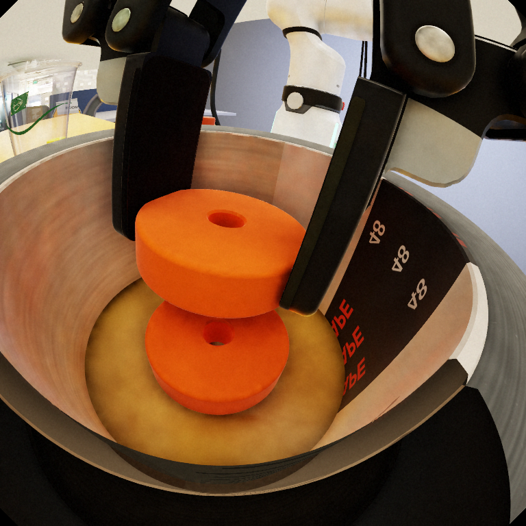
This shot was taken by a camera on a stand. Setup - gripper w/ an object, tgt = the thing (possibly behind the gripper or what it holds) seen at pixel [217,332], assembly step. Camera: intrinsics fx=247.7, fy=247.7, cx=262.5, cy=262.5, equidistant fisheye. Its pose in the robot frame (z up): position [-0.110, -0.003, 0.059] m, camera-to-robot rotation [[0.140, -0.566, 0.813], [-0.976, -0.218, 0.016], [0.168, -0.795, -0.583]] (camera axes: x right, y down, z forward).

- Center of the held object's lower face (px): x=219, y=259
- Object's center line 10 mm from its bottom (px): x=226, y=218
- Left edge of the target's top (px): x=145, y=325
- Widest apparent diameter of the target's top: 146 px
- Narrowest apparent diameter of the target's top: 117 px
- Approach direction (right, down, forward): [-0.17, 0.80, 0.58]
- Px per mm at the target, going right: 4.1
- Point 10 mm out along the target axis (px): x=219, y=304
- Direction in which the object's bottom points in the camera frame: [-0.24, 0.81, 0.53]
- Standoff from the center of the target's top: 16.4 mm
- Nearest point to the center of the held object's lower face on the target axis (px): x=221, y=281
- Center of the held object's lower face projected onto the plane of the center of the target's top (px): x=215, y=309
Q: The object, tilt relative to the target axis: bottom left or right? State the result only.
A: Left
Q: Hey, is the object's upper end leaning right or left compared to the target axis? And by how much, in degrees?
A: Right, 4.4°
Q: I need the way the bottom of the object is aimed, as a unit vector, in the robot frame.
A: [-0.06, 0.07, -1.00]
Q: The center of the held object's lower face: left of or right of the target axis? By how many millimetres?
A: Left, 0.8 mm
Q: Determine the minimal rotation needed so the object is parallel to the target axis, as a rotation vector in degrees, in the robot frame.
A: [-4, -3, 0]
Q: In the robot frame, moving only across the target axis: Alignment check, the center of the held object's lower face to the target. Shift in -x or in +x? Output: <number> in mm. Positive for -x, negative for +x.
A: +7.1
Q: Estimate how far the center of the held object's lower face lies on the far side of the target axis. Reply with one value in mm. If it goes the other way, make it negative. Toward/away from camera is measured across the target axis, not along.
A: +7.5
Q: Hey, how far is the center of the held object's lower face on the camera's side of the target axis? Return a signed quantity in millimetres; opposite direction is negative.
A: -7.5
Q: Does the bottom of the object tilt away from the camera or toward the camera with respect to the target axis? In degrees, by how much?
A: Toward, 2.5°
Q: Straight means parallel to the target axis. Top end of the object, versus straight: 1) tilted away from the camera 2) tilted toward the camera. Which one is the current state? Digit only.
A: 1
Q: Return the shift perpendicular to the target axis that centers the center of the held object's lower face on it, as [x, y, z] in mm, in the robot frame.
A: [-7.1, -2.5, 0.0]
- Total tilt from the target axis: 5.1°
